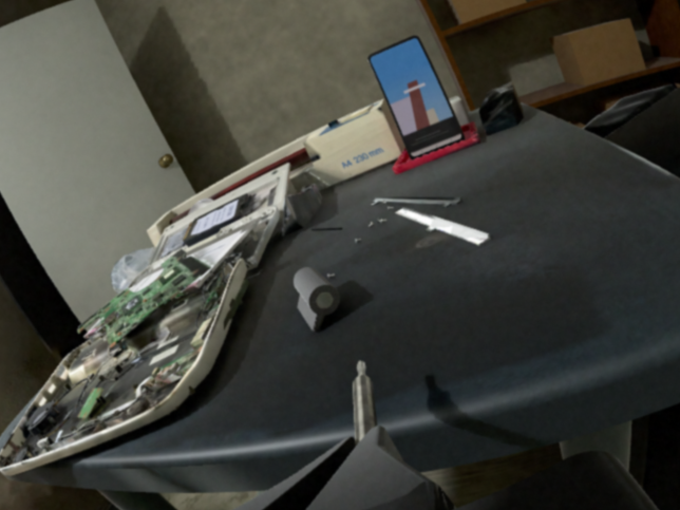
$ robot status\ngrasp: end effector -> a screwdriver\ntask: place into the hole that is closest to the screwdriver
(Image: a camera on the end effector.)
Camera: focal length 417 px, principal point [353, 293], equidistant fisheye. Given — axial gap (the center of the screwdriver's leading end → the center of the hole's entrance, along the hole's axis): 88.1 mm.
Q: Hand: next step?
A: Tilt the screwdriver's tail end 17.1° right and 5.1° toward the top of the picture, pivoting on its leading end. Shift the screwdriver 9.1 mm right and 3.0 mm toward the bottom of the picture. Then slide it straight in.
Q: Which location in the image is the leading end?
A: [360, 361]
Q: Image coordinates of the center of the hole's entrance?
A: [324, 300]
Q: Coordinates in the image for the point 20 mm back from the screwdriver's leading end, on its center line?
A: [363, 391]
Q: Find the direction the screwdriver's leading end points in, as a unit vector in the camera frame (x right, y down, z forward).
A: [-0.03, -0.38, 0.93]
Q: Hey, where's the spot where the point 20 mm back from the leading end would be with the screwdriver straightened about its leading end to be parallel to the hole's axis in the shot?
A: [380, 385]
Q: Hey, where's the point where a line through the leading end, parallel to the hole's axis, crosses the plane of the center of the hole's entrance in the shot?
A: [309, 297]
